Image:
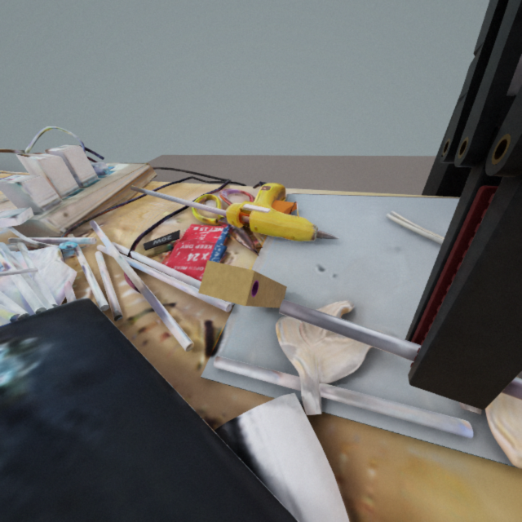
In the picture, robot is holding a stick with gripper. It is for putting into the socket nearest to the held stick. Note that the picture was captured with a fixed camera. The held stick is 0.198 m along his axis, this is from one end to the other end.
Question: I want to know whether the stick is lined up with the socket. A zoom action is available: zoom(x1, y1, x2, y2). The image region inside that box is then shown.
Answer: zoom(220, 230, 360, 370)
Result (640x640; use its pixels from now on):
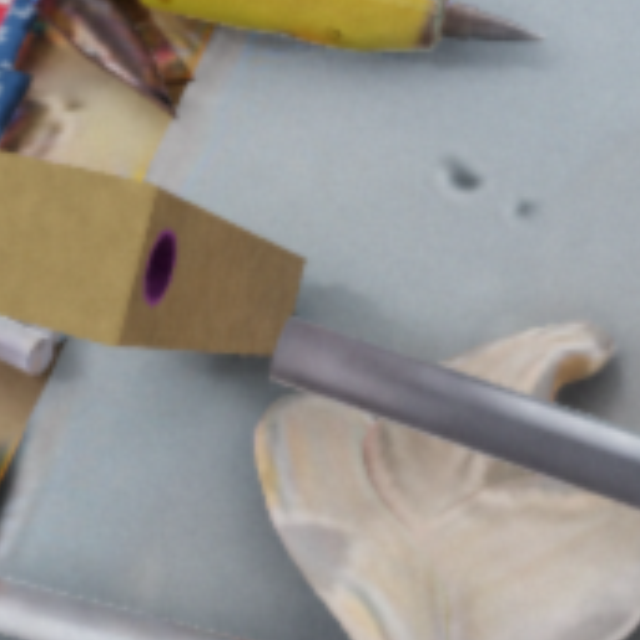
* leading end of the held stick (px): (280, 347)
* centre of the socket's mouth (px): (160, 267)
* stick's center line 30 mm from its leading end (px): (574, 448)
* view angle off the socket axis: 70°
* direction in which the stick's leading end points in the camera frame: [-0.91, -0.26, 0.32]
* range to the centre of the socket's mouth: 12.3 cm
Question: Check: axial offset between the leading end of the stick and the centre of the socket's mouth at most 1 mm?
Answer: no
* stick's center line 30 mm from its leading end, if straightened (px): (580, 426)
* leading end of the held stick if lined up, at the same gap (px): (304, 302)
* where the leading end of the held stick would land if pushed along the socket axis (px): (129, 307)
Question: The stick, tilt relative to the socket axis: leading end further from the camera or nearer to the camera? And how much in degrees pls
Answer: nearer, 2°
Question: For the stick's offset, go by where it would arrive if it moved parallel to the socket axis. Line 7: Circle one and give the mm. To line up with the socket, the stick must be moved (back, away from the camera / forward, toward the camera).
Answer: Back, away from the camera, 6.4 mm
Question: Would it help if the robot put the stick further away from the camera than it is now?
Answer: Yes
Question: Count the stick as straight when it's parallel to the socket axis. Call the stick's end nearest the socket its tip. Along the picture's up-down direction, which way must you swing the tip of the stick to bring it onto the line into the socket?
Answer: Downward
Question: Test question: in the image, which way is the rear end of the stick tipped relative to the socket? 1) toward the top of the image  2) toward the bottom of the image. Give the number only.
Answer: 2
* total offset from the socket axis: 8.3 mm
